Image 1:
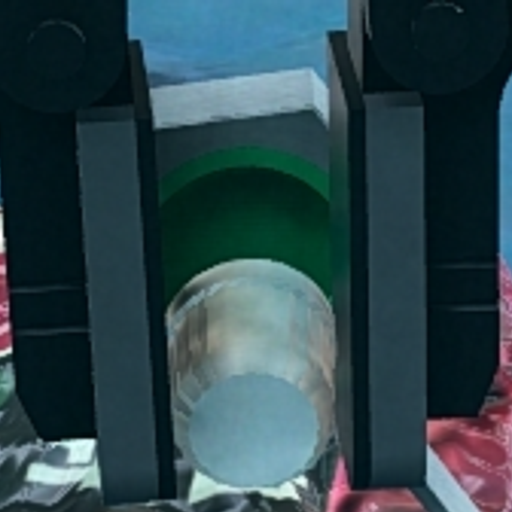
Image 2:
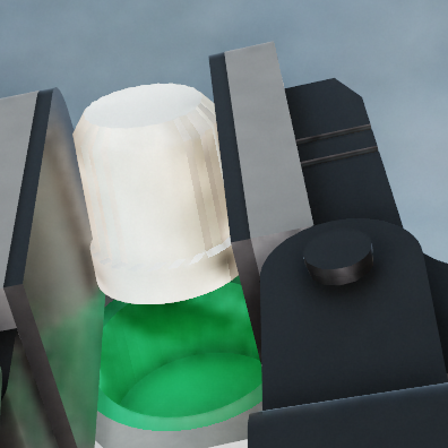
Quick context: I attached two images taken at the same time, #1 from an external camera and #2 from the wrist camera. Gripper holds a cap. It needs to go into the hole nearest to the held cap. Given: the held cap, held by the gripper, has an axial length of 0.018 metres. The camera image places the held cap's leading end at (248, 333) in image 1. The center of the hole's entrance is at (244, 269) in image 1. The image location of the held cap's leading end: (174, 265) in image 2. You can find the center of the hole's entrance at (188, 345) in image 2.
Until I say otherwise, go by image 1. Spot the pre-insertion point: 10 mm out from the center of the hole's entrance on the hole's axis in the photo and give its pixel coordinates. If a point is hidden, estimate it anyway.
(244, 298)

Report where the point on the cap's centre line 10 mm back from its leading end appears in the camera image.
(250, 387)

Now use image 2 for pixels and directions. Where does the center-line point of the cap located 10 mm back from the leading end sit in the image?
(157, 176)

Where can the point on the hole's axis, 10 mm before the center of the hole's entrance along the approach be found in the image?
(173, 270)

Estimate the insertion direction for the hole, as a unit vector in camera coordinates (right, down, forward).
[0.15, 0.83, 0.54]

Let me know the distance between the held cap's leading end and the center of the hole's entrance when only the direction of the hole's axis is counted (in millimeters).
7.1

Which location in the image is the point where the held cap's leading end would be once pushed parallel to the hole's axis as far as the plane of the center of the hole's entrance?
(185, 317)

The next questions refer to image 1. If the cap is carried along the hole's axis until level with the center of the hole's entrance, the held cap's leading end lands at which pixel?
(248, 313)

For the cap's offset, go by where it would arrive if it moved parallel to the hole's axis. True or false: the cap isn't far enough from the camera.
False

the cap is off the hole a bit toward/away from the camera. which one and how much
away, 4.2 mm

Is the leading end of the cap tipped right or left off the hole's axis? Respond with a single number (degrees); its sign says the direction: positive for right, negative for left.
-1

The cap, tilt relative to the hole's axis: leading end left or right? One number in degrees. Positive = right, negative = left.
-1

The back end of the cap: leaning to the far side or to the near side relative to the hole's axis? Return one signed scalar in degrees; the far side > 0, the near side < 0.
13

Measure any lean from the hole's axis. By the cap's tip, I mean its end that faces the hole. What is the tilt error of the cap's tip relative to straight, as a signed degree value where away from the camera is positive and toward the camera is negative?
-13°

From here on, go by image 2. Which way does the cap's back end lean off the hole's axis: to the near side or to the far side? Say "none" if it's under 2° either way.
Far side

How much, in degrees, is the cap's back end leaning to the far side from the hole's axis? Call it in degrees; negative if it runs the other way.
13
